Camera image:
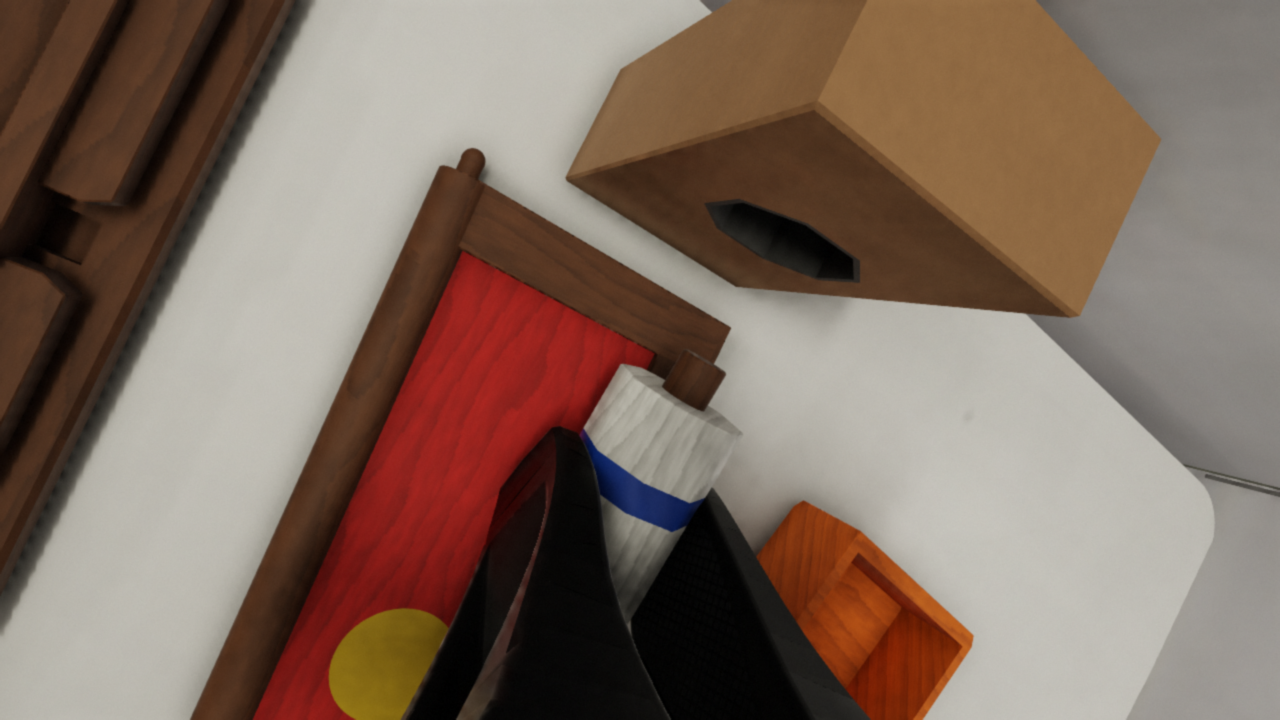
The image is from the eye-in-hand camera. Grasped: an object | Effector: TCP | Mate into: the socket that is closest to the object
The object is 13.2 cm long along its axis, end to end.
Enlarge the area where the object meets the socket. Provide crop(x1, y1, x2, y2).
crop(510, 170, 970, 630)
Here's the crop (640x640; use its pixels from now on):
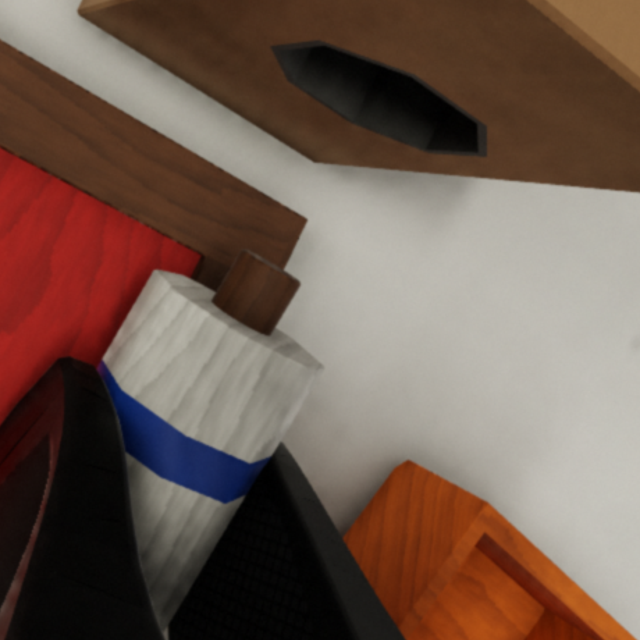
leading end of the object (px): (272, 265)
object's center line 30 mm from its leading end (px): (156, 458)
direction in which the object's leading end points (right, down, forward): [0.50, -0.86, -0.11]
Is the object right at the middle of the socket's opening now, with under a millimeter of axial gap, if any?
no
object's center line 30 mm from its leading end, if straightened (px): (169, 474)
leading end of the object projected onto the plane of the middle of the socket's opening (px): (354, 98)
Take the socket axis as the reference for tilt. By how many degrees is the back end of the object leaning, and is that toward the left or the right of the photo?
5°, toward the left.
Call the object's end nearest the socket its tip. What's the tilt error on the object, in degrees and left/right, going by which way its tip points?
5° right
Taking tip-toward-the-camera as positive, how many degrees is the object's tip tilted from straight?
9 degrees
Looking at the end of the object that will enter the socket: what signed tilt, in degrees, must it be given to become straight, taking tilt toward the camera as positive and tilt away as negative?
-9°
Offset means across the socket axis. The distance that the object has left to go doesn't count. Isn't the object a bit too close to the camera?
No
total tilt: 10 deg
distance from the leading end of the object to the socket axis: 4.6 mm
